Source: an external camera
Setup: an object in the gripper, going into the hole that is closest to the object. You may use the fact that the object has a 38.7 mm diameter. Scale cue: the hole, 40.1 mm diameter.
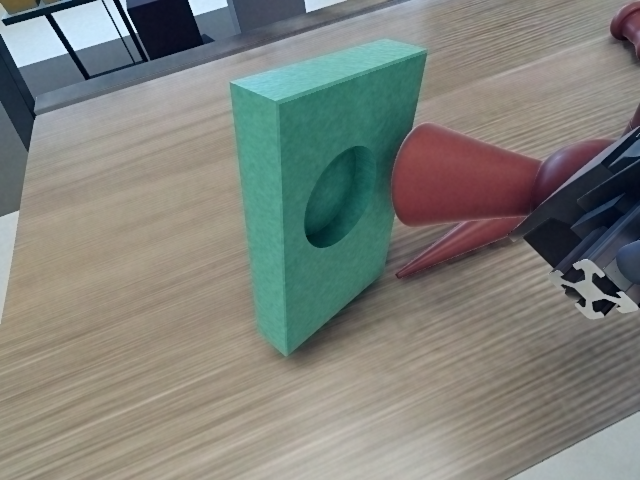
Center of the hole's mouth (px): [342, 199]
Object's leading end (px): [417, 175]
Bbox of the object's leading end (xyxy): [388, 122, 442, 225]
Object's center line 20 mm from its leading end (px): [469, 183]
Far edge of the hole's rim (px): [366, 207]
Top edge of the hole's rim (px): [367, 148]
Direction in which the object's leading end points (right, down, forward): [-0.73, -0.23, 0.65]
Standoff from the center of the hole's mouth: 14.3 mm
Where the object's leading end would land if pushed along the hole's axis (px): [386, 161]

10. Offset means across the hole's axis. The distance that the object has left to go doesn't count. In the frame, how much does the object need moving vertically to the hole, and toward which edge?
19.5 mm, toward the bottom edge

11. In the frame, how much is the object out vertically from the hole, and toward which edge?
19.5 mm, toward the top edge

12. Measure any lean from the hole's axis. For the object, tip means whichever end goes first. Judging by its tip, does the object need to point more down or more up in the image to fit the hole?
up

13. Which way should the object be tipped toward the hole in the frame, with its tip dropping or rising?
rising

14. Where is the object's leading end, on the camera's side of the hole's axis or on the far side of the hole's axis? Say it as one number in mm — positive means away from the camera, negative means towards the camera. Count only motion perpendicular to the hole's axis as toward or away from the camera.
17.7

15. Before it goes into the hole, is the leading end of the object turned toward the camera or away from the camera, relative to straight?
away

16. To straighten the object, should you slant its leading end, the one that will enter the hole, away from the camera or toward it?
toward
